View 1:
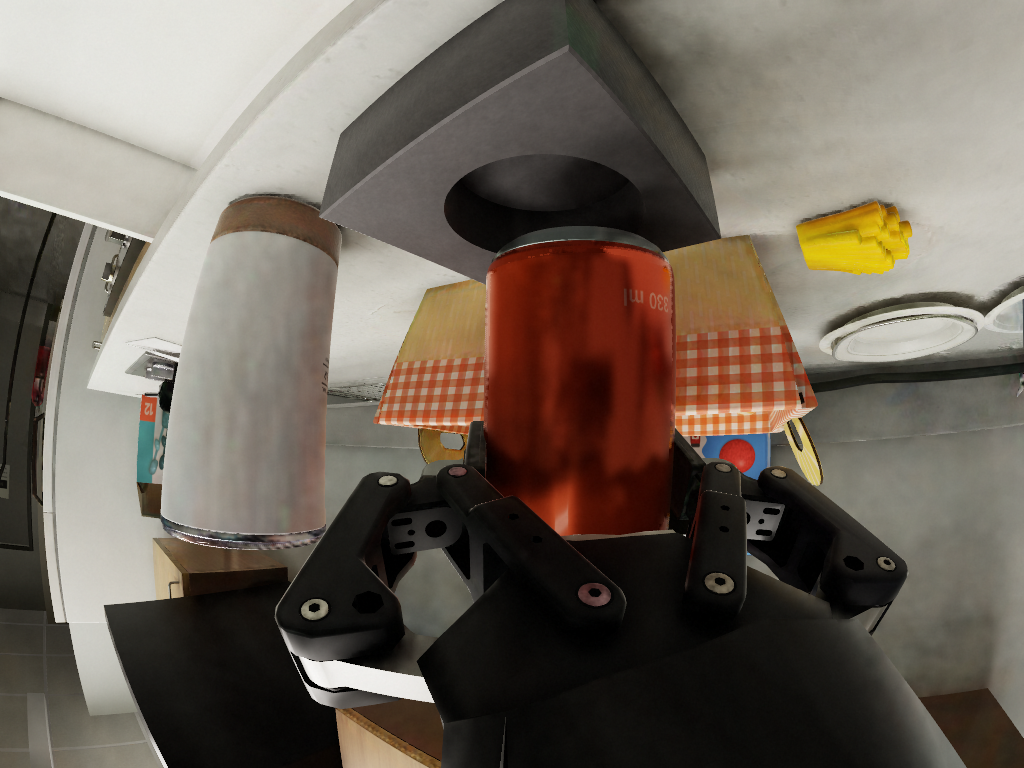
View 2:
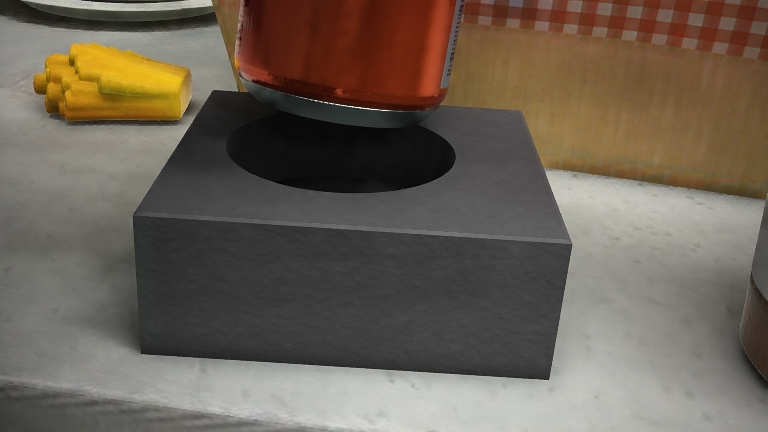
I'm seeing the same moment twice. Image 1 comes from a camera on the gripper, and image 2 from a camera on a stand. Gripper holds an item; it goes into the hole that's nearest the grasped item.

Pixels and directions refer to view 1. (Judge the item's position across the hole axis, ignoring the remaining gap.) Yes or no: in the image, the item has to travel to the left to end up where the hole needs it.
Yes

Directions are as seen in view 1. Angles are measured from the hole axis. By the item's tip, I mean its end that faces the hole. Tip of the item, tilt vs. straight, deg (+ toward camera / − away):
10°

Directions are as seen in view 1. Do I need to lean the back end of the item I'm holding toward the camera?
Yes.

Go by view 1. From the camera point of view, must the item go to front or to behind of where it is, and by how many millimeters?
To front, 12.5 mm

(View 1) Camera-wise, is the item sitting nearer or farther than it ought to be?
farther

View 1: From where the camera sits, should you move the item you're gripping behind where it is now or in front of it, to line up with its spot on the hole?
In front
